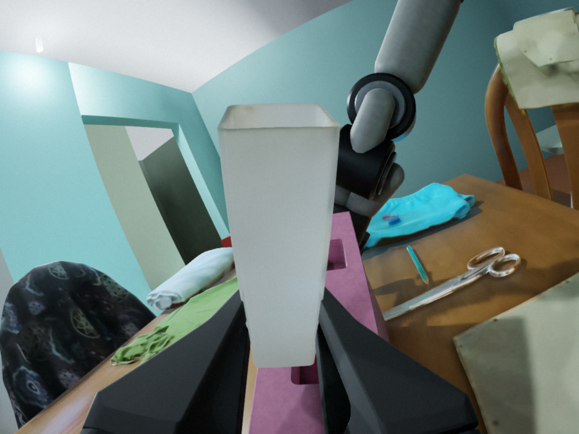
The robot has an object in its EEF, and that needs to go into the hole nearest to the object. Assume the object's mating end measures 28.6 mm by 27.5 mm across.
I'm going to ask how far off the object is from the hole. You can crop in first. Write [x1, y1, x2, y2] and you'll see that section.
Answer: [130, 104, 460, 434]
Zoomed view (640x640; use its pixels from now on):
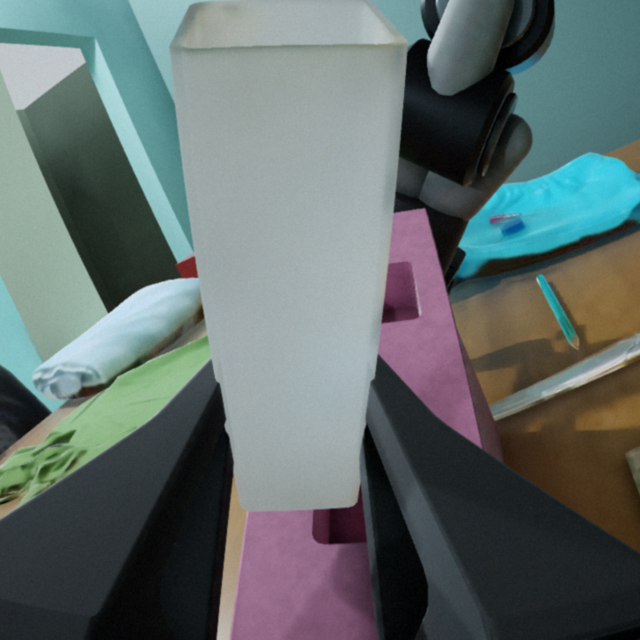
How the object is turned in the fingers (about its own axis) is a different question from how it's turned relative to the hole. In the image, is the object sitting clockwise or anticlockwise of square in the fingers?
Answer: anticlockwise
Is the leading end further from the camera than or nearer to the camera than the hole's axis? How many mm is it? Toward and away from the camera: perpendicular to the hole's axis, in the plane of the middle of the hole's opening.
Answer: 7.7 mm further
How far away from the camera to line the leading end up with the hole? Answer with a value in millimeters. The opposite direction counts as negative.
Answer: -7.7
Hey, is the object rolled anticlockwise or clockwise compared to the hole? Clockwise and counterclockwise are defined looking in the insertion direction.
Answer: Anticlockwise
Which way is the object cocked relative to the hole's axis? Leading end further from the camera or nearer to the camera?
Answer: Further
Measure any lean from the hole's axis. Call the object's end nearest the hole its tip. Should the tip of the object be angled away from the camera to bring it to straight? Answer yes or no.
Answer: no
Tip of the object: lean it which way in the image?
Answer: Right
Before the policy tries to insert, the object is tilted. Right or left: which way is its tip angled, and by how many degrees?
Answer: Left, 10 degrees
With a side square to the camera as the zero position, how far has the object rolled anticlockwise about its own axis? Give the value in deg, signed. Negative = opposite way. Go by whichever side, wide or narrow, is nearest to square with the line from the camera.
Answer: 2
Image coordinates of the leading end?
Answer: [295, 462]
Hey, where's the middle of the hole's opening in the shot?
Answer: [380, 483]
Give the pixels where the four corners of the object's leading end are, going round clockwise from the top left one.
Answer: [239, 419], [344, 413], [359, 507], [240, 515]
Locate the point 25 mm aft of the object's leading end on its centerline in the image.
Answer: [293, 401]
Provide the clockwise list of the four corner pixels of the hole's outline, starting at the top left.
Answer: [316, 437], [439, 422], [455, 533], [311, 547]
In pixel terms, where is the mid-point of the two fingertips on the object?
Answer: [296, 373]
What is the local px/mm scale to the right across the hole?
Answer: 4.1
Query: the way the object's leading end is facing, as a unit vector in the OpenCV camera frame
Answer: [0.00, 0.83, 0.56]
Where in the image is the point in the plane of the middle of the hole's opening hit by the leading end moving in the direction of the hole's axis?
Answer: [302, 480]
